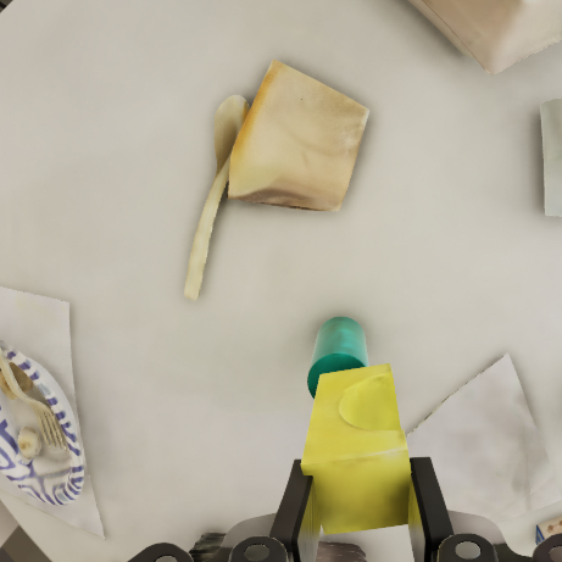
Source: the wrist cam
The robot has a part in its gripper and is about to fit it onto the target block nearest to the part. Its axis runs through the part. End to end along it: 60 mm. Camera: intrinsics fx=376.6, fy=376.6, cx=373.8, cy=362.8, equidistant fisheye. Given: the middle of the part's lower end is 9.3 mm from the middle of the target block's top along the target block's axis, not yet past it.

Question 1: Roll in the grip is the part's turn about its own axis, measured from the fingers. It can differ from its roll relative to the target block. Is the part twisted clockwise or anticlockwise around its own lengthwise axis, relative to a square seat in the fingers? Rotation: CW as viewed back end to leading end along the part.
anticlockwise
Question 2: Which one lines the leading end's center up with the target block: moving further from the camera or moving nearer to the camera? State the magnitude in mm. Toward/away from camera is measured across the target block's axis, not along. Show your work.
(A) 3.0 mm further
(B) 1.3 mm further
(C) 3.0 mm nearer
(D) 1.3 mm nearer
Leading end at (361, 399), target block at (339, 383)
Gap along the axis ≈ 9.3 mm
Pushed straight on, it lands at (360, 389)
Its miss has a component of 6.1 px further from the camera
Scale that way ≈ 2.03 px/mm
Offset = 6.1 / 2.03 = 3.0 mm
Answer: C
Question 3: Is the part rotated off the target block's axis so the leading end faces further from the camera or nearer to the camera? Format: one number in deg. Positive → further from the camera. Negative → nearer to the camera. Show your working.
If it were straight, the part would be seen about 28° from end-on
It's seen about 28° from end-on
Its back end leans 28 - 28 = 0°
Answer: 0
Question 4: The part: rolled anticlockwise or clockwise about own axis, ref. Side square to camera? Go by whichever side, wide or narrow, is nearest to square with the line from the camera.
anticlockwise
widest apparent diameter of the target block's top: 64 px
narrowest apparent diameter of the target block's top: 58 px
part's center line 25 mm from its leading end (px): (361, 431)
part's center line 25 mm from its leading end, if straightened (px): (362, 431)
